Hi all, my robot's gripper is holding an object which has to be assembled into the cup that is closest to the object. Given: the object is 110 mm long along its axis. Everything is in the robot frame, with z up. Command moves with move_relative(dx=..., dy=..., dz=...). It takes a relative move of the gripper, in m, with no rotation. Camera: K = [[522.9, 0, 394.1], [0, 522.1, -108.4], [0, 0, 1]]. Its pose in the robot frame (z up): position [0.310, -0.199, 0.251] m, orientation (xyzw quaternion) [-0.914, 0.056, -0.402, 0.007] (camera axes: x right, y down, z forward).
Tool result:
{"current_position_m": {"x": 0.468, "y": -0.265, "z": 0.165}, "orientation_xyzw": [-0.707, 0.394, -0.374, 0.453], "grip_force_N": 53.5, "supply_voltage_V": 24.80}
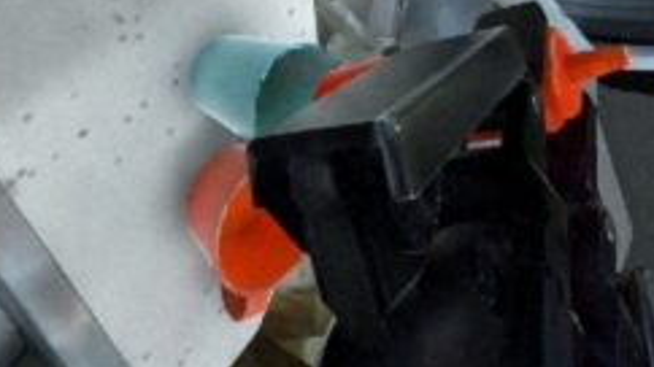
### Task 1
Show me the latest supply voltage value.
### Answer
24.80 V
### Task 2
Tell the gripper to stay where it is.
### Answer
move_relative(dx=0.000, dy=0.000, dz=0.000)
